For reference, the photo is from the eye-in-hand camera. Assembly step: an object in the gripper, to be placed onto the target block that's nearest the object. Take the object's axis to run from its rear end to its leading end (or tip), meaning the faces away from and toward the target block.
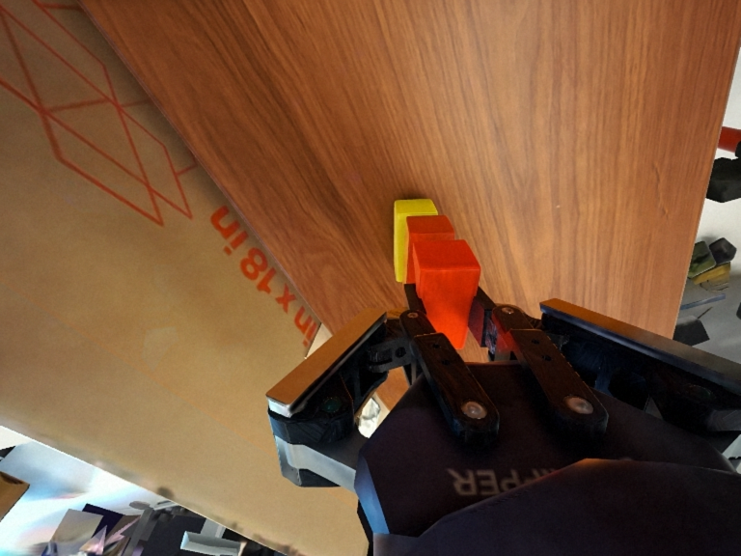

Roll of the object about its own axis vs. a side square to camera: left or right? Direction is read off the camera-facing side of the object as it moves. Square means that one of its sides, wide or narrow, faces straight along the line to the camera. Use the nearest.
right
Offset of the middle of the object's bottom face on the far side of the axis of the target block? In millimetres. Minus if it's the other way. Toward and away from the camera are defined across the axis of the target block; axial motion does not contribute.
-3
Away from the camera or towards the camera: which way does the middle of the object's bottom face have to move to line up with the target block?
away
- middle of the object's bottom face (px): (434, 281)
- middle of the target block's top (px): (428, 272)
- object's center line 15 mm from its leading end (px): (439, 297)
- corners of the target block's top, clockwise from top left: (408, 232), (456, 231), (444, 306), (404, 306)
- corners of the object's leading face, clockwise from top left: (412, 240), (465, 238), (452, 315), (409, 317)
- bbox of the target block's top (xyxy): [404, 231, 456, 306]
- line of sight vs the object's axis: 39°
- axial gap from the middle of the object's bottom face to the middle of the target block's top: 16 mm
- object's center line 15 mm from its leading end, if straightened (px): (439, 297)
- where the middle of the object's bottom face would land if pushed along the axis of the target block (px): (430, 267)
